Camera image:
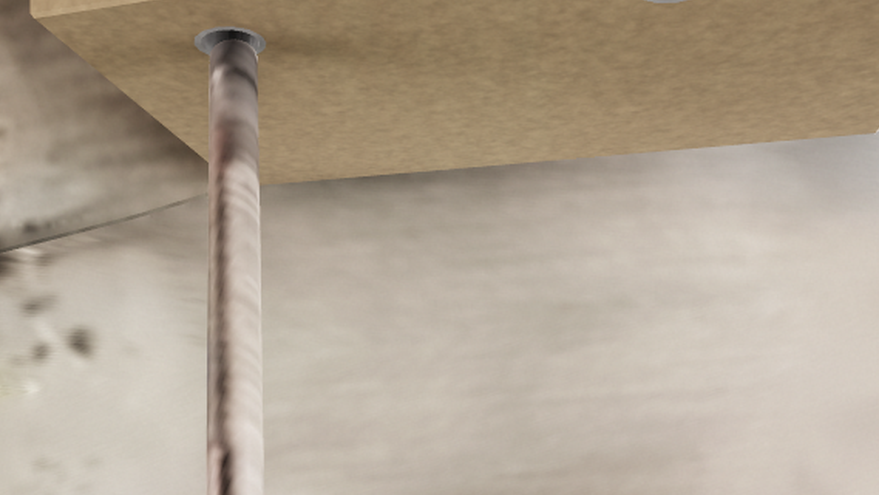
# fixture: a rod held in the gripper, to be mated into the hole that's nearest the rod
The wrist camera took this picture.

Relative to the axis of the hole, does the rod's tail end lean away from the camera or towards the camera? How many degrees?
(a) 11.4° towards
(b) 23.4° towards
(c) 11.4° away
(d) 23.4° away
b

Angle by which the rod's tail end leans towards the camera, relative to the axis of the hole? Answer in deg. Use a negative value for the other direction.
23.4

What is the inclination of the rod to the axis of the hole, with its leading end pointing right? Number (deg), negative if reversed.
-0.8
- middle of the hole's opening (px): [230, 43]
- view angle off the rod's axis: 43.7°
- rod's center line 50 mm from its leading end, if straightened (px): [228, 417]
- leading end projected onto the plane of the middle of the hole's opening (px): [233, 42]
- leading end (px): [233, 58]
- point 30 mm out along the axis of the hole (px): [226, 259]
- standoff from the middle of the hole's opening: 2 mm
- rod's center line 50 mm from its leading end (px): [234, 373]
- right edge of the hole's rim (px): [259, 44]
